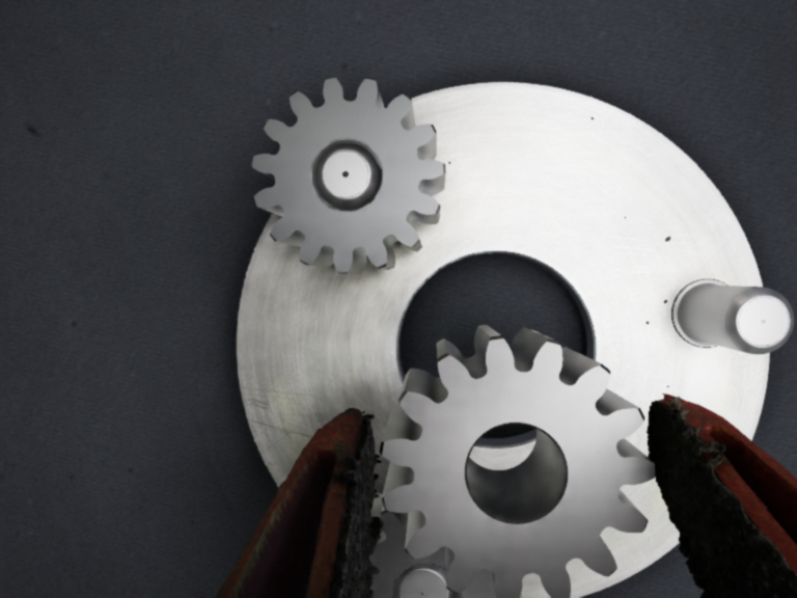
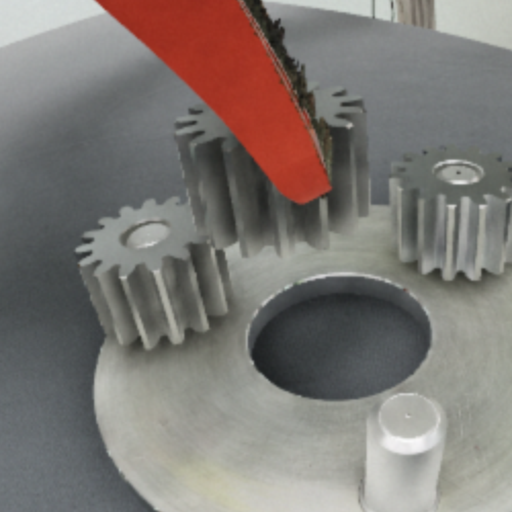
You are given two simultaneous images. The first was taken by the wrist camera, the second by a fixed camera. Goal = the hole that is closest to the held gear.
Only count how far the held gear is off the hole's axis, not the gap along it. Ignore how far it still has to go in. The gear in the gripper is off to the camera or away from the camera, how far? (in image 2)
Away from the camera, 3 mm.
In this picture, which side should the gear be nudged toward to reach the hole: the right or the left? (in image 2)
It should be nudged toward the right.
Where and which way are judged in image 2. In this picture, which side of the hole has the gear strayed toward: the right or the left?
It has strayed toward the left.
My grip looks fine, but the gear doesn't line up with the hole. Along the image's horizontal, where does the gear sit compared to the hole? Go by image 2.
To the left of it.
